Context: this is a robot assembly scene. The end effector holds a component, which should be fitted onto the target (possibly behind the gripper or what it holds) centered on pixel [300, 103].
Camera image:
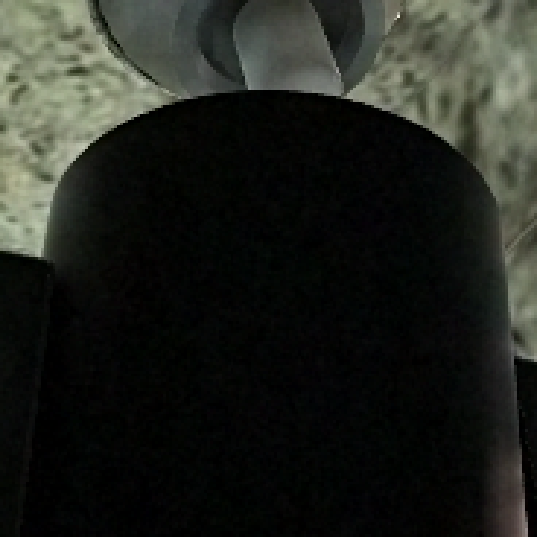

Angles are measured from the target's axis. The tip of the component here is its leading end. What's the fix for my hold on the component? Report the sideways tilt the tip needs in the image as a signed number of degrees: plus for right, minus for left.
-14°
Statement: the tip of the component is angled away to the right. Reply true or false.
true
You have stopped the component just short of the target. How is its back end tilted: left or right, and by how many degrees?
Left, 14°
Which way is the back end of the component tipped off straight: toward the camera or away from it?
The back end is tipped away from the camera.
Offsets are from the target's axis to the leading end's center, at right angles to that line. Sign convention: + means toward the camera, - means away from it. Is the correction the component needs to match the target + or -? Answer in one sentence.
The correction is -.
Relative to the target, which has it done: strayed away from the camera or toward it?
toward
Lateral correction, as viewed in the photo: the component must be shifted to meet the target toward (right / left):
Right
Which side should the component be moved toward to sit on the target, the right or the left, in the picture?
right
